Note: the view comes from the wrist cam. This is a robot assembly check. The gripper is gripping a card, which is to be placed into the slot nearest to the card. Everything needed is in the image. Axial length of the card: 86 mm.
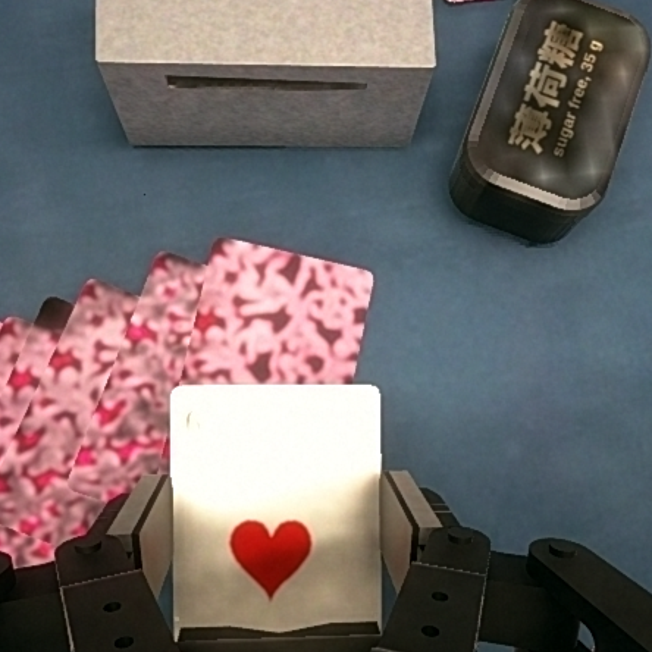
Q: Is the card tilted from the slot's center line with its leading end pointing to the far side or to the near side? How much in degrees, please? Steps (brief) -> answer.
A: If it were straight, the card would be seen about 76° from end-on
It's seen about 84° from end-on
Its tail end leans 84 - 76 = 8° to the far side, so its leading end points to the near side
So: 8° to the near side
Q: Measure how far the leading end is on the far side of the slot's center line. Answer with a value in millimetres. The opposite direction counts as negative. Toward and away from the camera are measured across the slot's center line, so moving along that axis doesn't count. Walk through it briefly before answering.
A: Leading end at (276, 385), slot at (267, 85)
Gap along the axis ≈ 95.7 mm
Pushed straight in, it lands at (267, 58)
Its miss has a component of 27.0 px to the near side
Scale that way ≈ 2.61 px/mm
Offset = 27.0 / 2.61 = 10.3 mm
So: -10.3
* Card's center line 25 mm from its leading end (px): (277, 477)
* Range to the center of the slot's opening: 21.2 cm
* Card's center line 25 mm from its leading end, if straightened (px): (278, 477)
